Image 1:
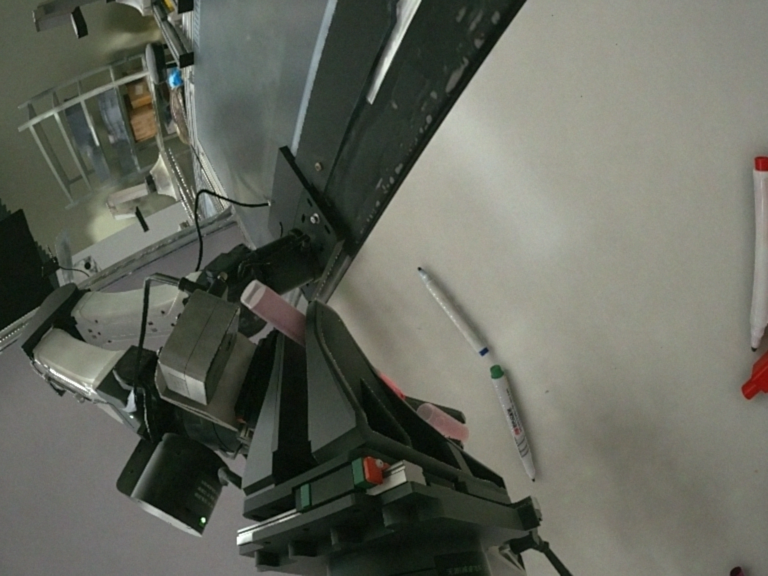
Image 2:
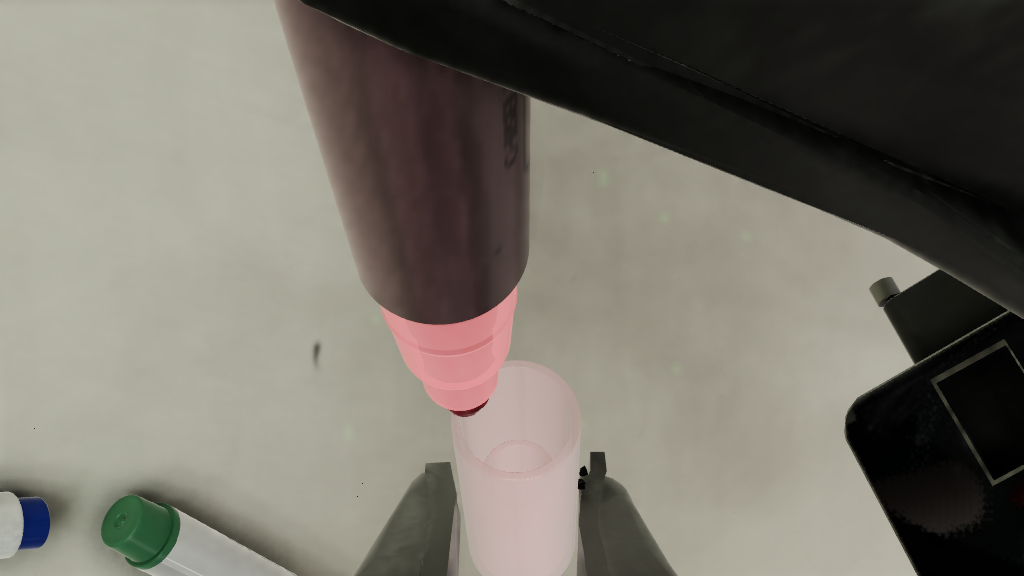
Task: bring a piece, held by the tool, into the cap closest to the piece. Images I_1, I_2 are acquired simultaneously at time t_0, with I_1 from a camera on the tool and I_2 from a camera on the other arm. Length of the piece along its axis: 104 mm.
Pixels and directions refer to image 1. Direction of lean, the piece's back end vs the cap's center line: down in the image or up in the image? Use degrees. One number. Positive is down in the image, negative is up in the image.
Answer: 0
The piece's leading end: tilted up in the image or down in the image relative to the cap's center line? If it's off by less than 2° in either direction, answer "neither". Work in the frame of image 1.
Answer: neither
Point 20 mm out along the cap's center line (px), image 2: (511, 325)
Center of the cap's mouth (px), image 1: (424, 413)
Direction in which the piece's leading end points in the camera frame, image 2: [0.02, 0.47, 0.88]
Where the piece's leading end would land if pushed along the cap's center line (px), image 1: (418, 408)
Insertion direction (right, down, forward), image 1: [0.63, 0.58, 0.51]
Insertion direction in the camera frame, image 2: [0.02, 0.48, 0.88]
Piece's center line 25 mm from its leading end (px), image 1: (374, 379)
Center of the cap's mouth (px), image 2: (515, 418)
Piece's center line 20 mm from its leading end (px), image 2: (453, 294)
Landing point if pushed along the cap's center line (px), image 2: (476, 464)
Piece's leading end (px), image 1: (403, 399)
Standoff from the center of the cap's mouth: 14.1 mm
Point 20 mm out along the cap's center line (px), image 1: (403, 399)
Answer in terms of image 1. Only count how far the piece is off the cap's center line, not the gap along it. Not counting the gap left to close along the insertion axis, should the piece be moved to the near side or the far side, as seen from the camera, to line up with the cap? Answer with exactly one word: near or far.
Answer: near
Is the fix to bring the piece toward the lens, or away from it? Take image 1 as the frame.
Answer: Toward the lens, 5.9 mm.
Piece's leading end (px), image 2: (468, 406)
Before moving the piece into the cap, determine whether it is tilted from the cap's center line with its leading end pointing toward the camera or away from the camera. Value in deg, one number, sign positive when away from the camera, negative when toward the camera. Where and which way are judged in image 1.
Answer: 0
